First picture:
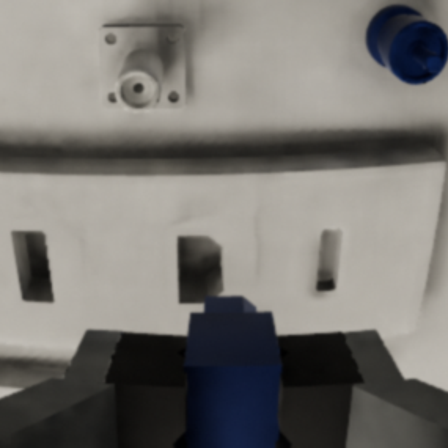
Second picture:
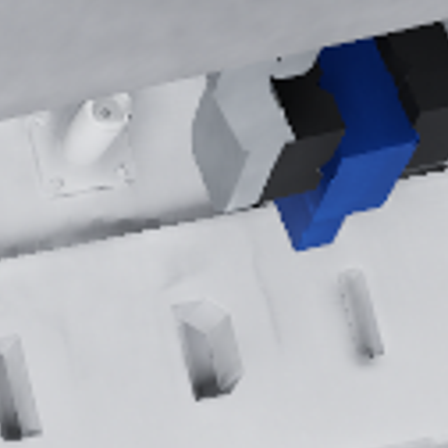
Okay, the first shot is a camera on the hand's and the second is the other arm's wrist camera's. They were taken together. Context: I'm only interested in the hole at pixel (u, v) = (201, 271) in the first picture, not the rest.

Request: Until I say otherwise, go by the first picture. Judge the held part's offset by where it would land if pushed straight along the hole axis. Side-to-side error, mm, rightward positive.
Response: 4 mm

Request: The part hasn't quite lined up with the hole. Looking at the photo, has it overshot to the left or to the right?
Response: It has overshot to the right.

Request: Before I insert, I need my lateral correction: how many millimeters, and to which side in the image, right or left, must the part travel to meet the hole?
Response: 4 mm, left

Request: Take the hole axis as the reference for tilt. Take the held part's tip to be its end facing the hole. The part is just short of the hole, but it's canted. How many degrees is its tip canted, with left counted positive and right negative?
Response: -3°

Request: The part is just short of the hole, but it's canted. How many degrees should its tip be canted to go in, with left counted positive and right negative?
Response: +3°

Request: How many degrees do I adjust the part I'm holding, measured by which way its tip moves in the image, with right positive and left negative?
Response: -3°

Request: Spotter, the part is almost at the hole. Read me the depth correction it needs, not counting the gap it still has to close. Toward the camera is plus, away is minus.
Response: -10 mm

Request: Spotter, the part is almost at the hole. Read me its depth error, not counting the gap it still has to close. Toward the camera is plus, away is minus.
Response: +10 mm

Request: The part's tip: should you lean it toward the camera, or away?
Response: toward
